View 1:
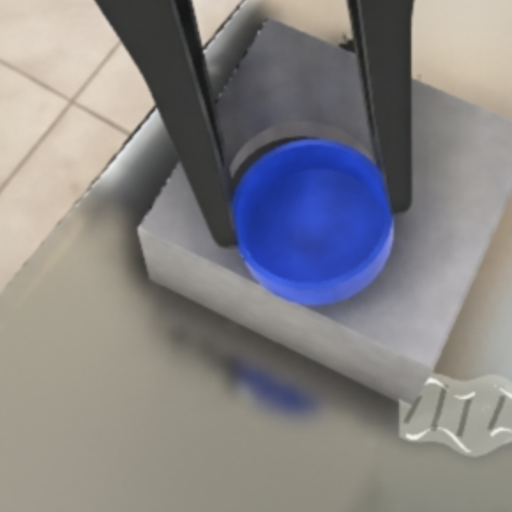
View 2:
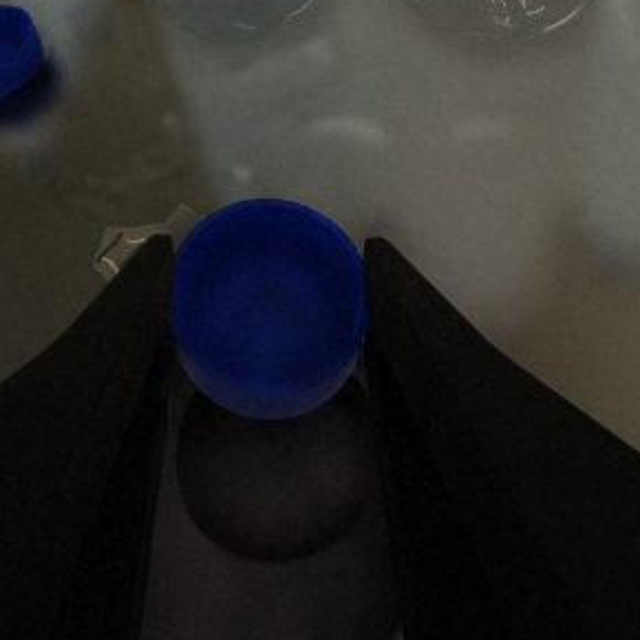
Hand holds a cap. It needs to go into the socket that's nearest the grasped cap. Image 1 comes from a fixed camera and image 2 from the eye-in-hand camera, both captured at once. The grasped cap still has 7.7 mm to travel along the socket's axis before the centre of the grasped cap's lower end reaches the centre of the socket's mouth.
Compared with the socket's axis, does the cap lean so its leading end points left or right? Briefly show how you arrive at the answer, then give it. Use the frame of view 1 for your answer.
Leading end at (316, 234)
10 mm back along its center line: (311, 213)
If it were straight, that would be at (319, 212)
The difference has a component of 8.1 px left
At about 5.51 px/mm, that's 8.1 / 5.51 = 1.5 mm
Its rear end leans asin(1.5 / 10) = 9° that way, so its leading end points right
Final answer: right
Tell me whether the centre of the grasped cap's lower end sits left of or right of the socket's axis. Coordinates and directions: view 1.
right
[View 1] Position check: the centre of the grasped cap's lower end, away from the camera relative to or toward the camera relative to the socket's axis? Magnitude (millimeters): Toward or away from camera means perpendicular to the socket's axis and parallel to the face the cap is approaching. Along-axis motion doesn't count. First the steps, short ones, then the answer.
View 1: leading end at (316, 234), socket at (304, 190)
View 2: leading end at (267, 320), socket at (272, 431)
Let g be the gap along the axis, d the offset away from view 1's camera, and s the offset to the right in view 1
s ≈ 3.4 mm
In view 1 it looks -8.1 mm out along the axis: 0.44 g + 0.9 d - 0.02 s = -8.1
In view 2 it looks 13.9 mm out along the axis: 0.33 g - 0.74 d + 0.59 s = 13.9
Solving: g = 7.6 mm, d = -12.7 mm
Final answer: toward, 12.7 mm
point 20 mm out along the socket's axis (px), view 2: (251, 377)
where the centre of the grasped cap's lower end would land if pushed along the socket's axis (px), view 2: (273, 341)
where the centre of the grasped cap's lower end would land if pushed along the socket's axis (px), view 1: (314, 249)
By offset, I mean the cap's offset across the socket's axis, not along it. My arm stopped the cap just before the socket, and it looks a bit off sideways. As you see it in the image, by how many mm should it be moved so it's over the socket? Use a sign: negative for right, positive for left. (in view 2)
+4.6 mm
